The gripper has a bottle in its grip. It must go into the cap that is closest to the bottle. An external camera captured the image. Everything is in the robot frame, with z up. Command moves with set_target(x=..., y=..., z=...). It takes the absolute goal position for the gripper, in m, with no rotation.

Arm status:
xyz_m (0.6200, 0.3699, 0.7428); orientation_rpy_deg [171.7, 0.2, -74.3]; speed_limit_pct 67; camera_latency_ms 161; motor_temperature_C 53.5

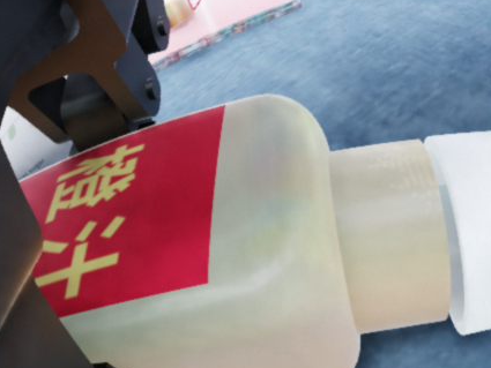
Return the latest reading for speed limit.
67%

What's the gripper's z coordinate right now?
0.7428 m
